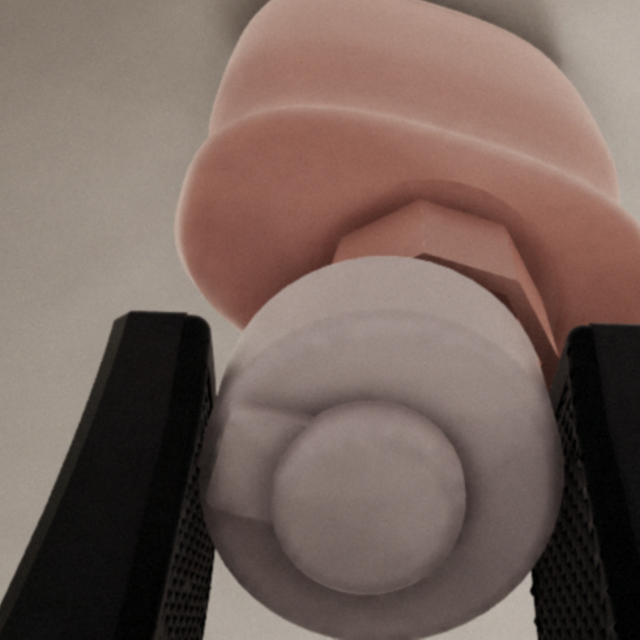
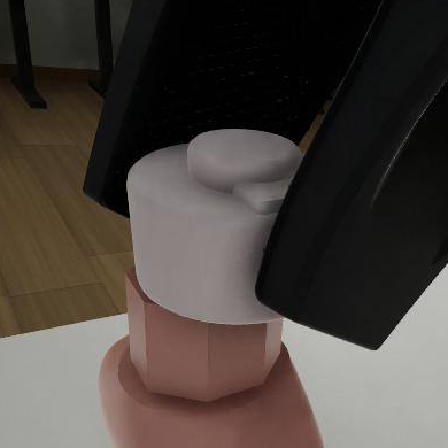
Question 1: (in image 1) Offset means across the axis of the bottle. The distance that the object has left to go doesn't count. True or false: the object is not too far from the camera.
False

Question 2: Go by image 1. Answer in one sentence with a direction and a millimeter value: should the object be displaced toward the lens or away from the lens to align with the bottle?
It should be displaced 2.2 mm toward the lens.

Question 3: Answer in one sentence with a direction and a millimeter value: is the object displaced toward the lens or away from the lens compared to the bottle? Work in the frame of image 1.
It is displaced 2.2 mm away from the lens.

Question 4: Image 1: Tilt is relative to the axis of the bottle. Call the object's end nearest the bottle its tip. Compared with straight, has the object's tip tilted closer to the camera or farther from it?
Farther from the camera.

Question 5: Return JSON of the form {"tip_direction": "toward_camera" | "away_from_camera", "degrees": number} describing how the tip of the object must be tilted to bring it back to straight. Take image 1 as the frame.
{"tip_direction": "toward_camera", "degrees": 3}

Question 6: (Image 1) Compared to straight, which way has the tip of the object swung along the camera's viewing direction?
Away from the camera

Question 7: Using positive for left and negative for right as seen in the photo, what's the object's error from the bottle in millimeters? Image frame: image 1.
+4.0 mm

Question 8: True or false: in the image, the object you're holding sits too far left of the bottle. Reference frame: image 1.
True
